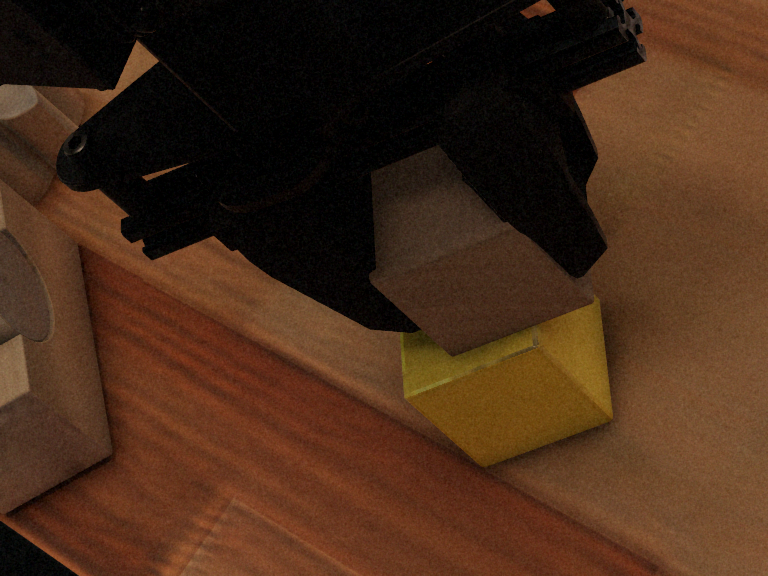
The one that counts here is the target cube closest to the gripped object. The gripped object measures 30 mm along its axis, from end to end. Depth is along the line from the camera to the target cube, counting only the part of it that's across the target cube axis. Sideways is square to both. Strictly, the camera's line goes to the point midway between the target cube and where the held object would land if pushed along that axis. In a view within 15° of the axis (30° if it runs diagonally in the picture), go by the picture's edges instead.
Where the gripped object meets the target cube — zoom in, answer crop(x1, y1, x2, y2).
crop(360, 20, 760, 420)
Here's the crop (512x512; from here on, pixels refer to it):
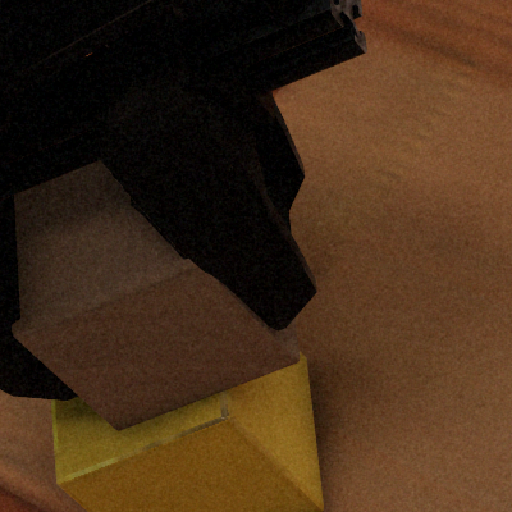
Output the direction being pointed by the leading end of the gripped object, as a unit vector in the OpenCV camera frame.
[0.52, 0.47, 0.71]
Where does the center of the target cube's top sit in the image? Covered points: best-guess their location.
(133, 371)
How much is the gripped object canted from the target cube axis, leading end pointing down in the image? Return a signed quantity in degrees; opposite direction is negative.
0
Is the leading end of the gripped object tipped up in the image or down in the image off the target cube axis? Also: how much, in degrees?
0°
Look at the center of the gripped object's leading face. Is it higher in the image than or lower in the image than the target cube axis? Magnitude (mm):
Higher, 12 mm
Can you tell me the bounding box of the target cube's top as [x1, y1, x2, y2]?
[42, 257, 229, 486]
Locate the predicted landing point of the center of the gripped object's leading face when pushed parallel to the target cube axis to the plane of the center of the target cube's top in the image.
(202, 318)
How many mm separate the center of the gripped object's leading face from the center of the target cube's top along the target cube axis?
0 mm
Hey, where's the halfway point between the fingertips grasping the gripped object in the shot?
(172, 297)
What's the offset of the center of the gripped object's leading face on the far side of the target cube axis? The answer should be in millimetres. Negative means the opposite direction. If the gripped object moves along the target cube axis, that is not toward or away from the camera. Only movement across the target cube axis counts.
-2
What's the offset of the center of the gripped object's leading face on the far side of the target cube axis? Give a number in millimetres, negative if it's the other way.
-2
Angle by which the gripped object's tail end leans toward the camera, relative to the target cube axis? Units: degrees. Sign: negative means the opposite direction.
+1
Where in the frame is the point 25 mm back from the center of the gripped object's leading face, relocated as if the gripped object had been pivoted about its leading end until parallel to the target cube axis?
(113, 230)
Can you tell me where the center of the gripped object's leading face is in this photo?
(201, 317)
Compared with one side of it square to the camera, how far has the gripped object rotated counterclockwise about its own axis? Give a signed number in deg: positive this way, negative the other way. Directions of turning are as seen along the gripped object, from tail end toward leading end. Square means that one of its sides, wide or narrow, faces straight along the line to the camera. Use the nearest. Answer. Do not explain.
-31
